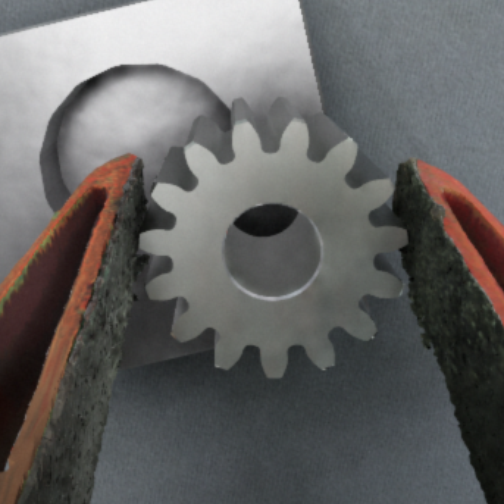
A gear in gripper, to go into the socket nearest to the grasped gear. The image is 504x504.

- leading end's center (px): [262, 199]
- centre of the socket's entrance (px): [143, 165]
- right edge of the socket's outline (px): [246, 165]
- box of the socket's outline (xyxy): [39, 63, 245, 263]
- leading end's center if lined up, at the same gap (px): [136, 183]
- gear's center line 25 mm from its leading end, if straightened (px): [280, 251]
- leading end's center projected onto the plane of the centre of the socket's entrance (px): [255, 180]

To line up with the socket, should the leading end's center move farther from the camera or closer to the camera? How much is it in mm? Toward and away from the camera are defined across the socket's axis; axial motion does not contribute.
closer, 4 mm

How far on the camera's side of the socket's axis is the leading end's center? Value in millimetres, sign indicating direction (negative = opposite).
-4

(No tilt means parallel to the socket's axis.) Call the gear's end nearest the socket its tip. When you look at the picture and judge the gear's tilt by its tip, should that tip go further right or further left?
The tip should go further left.

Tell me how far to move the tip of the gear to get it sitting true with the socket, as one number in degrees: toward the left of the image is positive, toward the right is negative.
3°
